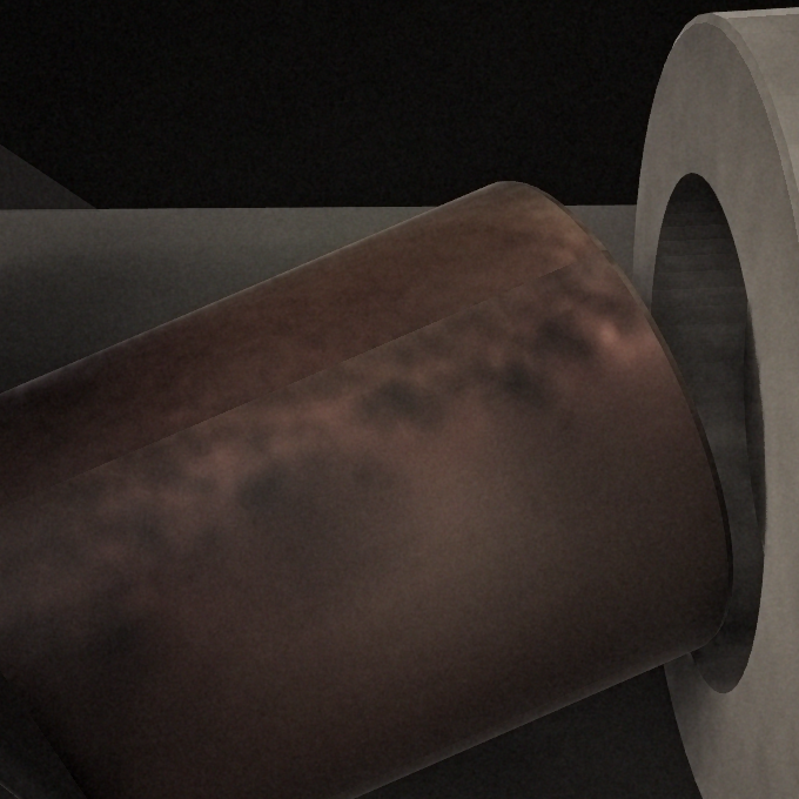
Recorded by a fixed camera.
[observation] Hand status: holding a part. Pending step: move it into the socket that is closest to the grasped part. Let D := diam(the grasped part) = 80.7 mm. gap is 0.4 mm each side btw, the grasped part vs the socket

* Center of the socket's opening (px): (694, 429)
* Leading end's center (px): (583, 414)
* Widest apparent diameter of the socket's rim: 519 px
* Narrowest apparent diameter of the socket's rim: 112 px
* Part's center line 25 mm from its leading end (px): (446, 473)
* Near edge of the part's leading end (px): (688, 379)
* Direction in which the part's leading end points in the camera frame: [0.90, -0.36, 0.22]
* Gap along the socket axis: 17 mm
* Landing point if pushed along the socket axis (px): (690, 409)
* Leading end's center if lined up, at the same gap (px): (585, 433)
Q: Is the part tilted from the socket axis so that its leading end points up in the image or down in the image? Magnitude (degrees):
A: 19.8° up
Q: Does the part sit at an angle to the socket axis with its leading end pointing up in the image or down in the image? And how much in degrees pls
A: 19.8° up
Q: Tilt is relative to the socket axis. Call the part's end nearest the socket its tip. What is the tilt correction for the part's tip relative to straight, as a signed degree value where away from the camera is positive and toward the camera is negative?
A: -15.4°
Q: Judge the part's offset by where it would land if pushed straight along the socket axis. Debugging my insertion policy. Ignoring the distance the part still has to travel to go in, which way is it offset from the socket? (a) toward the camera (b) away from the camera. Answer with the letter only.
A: b
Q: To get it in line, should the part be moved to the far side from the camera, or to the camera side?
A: To the camera side, 2 mm.
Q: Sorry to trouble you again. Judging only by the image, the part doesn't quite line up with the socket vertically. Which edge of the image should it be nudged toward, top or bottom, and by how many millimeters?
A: Bottom, 3 mm
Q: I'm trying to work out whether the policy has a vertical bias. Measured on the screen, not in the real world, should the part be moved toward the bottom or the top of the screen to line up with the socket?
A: Bottom
